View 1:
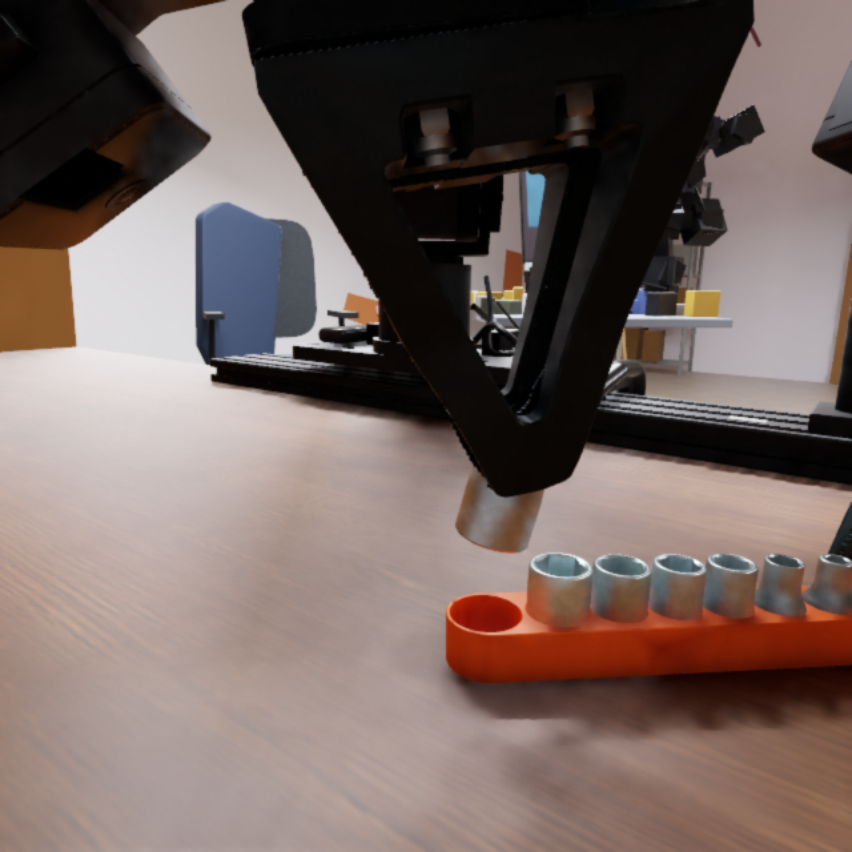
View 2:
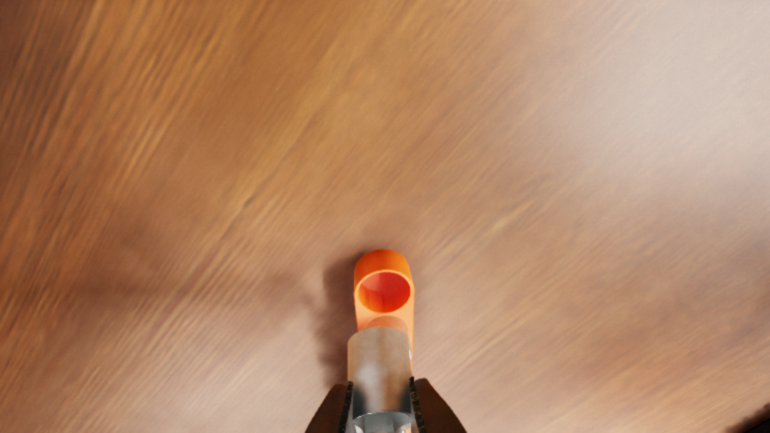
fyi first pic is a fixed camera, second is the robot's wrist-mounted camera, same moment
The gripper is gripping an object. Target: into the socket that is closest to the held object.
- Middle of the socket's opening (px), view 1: (485, 612)
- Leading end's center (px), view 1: (490, 537)
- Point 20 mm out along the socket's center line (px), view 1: (488, 528)
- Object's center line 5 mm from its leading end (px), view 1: (497, 515)
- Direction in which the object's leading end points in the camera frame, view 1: [-0.25, 0.95, 0.20]
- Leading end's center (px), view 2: (377, 341)
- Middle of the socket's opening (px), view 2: (384, 293)
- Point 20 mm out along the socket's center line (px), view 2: (389, 343)
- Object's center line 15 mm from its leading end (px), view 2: (381, 399)
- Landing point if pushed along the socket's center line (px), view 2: (373, 293)
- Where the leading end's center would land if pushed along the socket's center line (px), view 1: (487, 619)
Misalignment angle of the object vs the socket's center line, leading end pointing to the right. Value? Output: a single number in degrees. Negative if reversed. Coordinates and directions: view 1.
-14
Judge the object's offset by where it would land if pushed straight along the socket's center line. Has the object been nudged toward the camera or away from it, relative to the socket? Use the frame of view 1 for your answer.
Toward it
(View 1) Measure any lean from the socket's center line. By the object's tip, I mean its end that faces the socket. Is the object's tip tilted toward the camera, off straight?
Yes.
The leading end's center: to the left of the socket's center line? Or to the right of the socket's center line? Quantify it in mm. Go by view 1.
0.5 mm right
